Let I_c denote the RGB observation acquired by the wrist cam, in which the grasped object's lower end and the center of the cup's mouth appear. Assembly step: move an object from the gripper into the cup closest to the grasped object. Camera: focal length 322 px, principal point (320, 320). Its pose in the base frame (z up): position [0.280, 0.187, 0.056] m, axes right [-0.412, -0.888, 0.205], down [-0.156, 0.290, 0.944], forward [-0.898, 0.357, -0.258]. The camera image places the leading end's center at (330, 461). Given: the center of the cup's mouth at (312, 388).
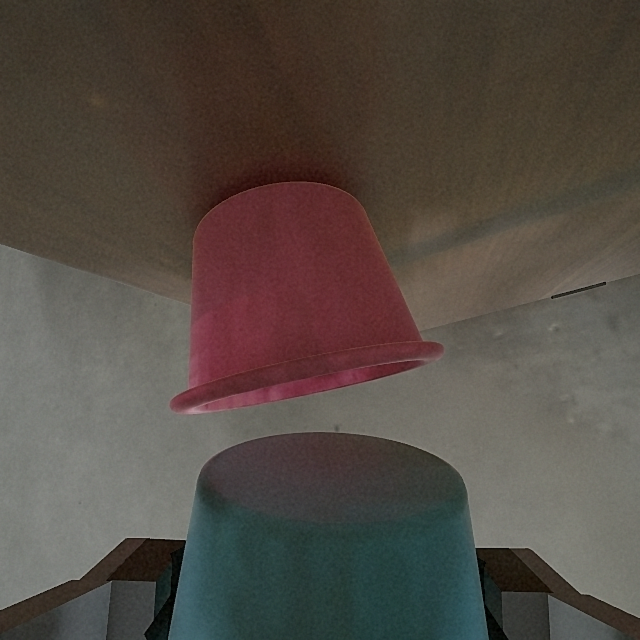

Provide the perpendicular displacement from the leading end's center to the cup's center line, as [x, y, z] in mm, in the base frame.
[-9.0, 5.0, 0.0]
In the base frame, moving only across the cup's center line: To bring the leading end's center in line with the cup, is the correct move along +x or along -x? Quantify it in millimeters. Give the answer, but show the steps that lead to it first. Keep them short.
Move right ≈ -0.7 mm, along [-0.43, -0.90, 0.00]
Move farther from the camera ≈ 10.3 mm, along [-0.90, 0.43, 0.00]
x: -0.7 × -0.43 + 10.3 × -0.9 = -9.0 mm
Final answer: 9.0 mm -x
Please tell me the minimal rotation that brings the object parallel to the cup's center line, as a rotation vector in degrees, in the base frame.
[16, 3, 0]
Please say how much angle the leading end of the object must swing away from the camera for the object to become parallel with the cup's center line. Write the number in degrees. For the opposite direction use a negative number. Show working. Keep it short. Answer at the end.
If it were straight, the object would be seen about 99° from end-on
It's seen about 108° from end-on
Its rear end leans 108 - 99 = 9° farther from the camera, so its leading end points closer to the camera
Final answer: 9
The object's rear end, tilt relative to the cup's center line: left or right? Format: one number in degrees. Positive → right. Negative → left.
-13
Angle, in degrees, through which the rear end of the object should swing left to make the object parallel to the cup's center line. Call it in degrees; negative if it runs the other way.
-13
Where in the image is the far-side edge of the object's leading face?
(327, 430)
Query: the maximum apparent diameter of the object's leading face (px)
269
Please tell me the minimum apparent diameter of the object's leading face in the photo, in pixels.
99
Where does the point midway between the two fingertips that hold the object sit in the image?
(326, 571)
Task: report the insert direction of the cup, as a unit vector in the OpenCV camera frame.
[-0.20, -0.94, 0.26]
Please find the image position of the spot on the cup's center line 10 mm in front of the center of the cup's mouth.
(320, 426)
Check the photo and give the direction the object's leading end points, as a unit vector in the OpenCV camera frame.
[0.02, -1.00, 0.10]
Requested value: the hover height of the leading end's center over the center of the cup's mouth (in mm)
17.5
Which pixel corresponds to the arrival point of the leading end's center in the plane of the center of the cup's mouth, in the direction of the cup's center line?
(314, 385)
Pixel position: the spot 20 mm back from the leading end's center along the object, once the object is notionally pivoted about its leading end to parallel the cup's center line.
(350, 561)
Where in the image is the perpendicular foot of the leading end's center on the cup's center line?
(326, 455)
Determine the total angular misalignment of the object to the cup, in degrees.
16
